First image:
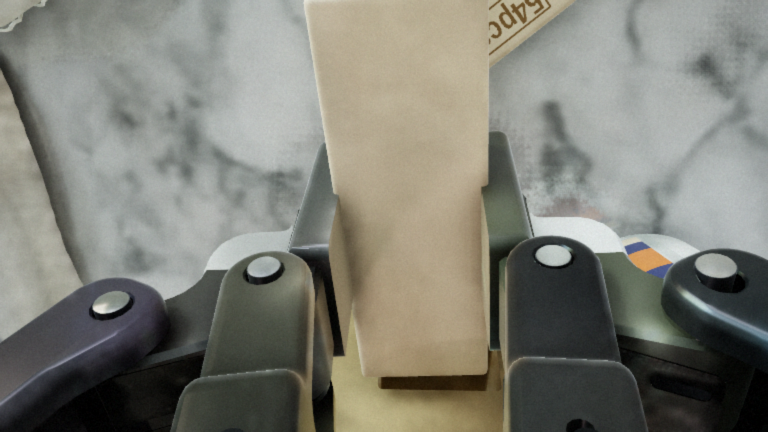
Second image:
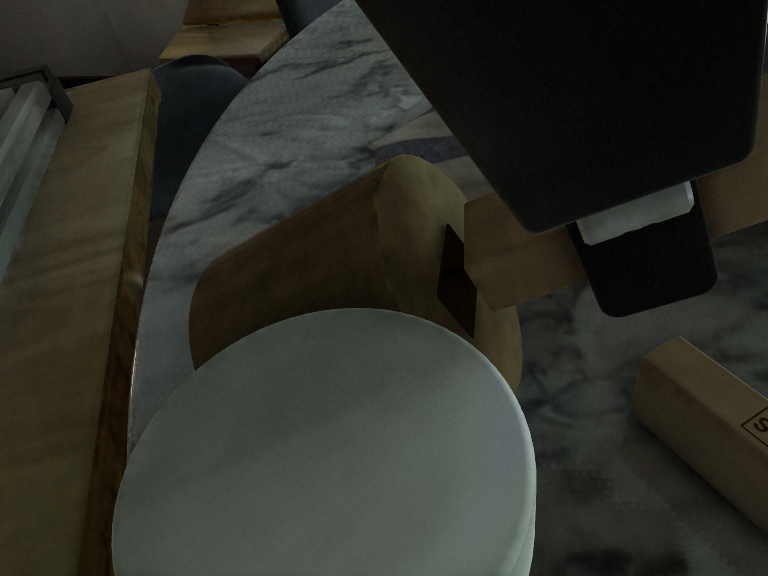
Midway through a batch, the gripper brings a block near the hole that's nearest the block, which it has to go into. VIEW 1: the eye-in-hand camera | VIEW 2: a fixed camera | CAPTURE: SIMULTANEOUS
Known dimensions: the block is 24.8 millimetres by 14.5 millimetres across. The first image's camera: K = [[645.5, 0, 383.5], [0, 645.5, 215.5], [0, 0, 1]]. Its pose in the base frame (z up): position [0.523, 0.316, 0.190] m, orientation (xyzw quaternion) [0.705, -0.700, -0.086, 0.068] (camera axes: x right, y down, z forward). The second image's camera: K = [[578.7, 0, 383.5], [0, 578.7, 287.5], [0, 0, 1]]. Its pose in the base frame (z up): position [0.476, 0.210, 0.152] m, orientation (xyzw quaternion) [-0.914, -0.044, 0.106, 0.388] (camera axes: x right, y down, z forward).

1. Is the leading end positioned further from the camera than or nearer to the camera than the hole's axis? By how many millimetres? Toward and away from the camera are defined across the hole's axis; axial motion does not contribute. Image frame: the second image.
further, 1.6 mm
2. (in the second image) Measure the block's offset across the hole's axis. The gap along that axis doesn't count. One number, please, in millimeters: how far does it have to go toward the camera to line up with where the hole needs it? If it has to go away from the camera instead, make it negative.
+1.6 mm
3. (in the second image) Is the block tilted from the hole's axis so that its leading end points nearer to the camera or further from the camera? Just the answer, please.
nearer
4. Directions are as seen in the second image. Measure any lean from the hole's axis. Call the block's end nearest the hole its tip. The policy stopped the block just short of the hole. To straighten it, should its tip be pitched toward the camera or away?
Its tip should be pitched away from the camera.
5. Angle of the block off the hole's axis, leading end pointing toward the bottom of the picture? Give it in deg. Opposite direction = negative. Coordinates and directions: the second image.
-1.2
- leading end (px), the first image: x=424, y=350
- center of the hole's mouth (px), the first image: x=438, y=360
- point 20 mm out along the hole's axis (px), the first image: x=443, y=295
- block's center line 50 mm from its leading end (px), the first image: x=408, y=135
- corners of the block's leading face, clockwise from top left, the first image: x=367, y=327, x=482, y=324, x=487, y=376, x=362, y=379
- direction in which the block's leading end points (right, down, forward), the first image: [0.09, 0.82, 0.57]
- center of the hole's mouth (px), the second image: x=459, y=278
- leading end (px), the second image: x=476, y=256
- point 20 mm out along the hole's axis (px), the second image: x=541, y=246
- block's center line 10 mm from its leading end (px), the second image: x=518, y=240
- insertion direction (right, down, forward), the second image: [-0.79, 0.33, 0.51]
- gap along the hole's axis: 5.2 mm
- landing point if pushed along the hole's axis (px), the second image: x=456, y=264
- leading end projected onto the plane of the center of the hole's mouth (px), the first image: x=423, y=366
